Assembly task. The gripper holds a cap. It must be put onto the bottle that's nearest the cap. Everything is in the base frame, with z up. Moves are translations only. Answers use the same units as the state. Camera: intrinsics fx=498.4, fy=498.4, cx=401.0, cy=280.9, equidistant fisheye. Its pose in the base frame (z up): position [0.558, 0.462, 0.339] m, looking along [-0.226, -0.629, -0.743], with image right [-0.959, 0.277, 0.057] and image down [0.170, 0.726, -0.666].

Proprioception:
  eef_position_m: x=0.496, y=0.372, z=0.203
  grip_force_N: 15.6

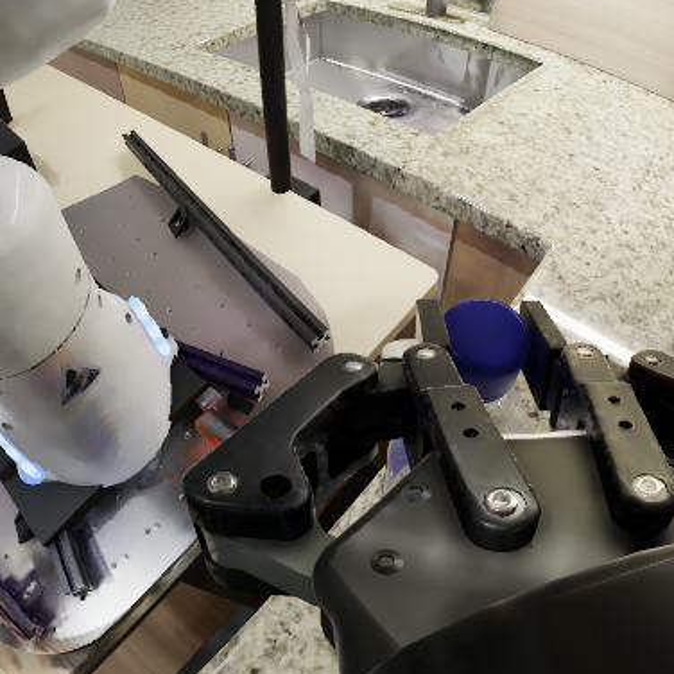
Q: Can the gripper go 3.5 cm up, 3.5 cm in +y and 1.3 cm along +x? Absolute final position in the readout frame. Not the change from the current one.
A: x=0.509, y=0.407, z=0.238
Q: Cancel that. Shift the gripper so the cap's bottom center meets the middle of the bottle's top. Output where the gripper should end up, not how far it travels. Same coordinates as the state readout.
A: x=0.488, y=0.375, z=0.186
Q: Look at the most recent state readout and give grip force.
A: 15.6 N
